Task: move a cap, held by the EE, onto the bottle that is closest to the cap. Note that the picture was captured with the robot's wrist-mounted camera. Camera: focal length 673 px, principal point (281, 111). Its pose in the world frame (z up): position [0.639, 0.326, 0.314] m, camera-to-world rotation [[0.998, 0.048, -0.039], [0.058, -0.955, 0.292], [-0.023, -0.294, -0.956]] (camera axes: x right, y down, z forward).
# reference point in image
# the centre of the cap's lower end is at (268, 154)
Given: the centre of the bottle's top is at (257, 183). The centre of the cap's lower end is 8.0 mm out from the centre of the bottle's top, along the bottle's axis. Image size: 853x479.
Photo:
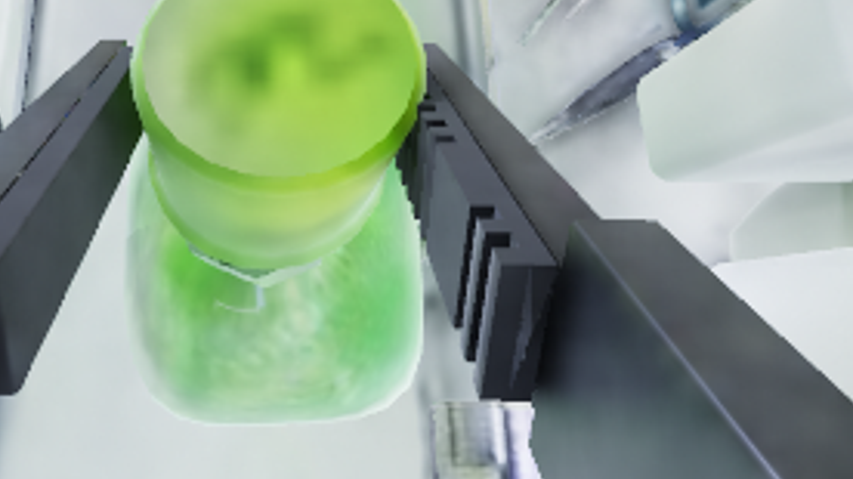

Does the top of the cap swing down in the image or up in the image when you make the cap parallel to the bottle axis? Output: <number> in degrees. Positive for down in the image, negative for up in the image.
10
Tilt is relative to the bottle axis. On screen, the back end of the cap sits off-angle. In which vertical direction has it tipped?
Up
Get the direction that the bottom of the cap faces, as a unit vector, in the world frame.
[-0.02, -0.18, -0.98]
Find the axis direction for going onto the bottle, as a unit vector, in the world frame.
[0.00, 0.00, -1.00]
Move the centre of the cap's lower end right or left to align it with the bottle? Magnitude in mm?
2 mm left
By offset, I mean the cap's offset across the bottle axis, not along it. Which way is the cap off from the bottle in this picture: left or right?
right
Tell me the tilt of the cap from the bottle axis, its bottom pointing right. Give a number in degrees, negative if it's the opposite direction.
-2
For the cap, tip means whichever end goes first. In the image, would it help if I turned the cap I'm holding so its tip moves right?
Yes
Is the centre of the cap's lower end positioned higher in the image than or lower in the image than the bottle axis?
Higher
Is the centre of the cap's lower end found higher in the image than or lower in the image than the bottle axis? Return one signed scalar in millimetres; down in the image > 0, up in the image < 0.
-3
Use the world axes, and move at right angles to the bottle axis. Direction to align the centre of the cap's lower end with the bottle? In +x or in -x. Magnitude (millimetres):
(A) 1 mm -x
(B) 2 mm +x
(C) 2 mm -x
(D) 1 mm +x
C
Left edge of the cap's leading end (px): (149, 154)
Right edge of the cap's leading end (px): (386, 155)
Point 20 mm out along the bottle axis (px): (249, 156)
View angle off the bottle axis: 11°
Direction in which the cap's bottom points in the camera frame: [-0.01, 0.46, 0.89]
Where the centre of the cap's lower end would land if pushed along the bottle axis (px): (270, 165)
